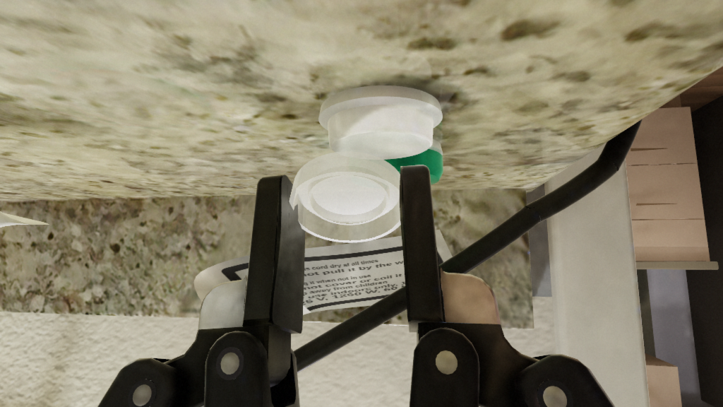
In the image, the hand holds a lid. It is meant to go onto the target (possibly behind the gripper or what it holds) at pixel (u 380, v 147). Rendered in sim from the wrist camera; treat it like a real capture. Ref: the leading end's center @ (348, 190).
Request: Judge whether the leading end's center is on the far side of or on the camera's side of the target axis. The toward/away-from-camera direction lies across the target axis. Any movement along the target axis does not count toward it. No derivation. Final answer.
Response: Far side
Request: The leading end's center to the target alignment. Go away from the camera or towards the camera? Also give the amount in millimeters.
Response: Towards, 8.1 mm
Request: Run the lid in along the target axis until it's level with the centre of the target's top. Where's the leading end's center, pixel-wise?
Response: (349, 155)
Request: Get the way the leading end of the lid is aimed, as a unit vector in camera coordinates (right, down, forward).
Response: [0.01, -0.81, 0.59]
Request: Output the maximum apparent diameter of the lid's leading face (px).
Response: 111 px
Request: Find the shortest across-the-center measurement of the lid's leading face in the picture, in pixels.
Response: 70 px
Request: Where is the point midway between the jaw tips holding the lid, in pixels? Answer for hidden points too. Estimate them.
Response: (347, 183)
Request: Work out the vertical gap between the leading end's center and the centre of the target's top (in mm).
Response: 10.0 mm
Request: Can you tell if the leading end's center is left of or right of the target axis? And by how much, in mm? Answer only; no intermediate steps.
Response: Left, 8.5 mm
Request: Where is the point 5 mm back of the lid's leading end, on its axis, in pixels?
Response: (348, 205)
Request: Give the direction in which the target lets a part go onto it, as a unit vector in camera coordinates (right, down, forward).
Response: [0.01, -0.99, 0.15]
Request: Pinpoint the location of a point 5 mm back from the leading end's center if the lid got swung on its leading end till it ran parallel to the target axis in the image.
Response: (348, 208)
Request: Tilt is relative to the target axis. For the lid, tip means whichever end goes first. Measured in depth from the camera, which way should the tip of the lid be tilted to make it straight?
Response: Toward the camera
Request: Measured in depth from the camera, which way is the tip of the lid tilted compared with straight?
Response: Away from the camera
